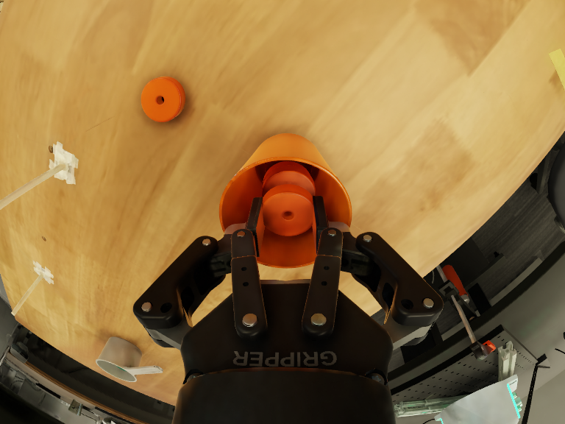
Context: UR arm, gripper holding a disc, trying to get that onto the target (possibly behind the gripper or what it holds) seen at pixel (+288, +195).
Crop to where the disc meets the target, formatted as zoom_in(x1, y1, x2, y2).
zoom_in(240, 120, 350, 230)
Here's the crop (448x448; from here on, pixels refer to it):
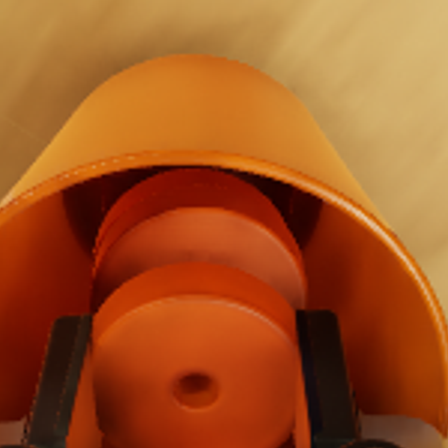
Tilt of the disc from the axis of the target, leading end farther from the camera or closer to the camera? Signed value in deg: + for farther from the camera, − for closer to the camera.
-6
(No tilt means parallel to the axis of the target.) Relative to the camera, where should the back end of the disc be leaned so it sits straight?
Toward the camera
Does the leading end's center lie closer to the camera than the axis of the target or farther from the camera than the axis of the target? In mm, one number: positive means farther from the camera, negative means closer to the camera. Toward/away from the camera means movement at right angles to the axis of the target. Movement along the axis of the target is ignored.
6.7
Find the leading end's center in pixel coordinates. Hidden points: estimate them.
[196, 353]
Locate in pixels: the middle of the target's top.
[198, 309]
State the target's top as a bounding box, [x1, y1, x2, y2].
[88, 208, 308, 400]
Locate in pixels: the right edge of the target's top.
[310, 311]
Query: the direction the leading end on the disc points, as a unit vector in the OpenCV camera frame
[0.02, -0.62, 0.78]
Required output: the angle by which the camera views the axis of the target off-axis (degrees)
29
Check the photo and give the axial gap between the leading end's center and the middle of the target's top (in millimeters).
3.3
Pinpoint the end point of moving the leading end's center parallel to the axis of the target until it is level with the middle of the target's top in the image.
[196, 343]
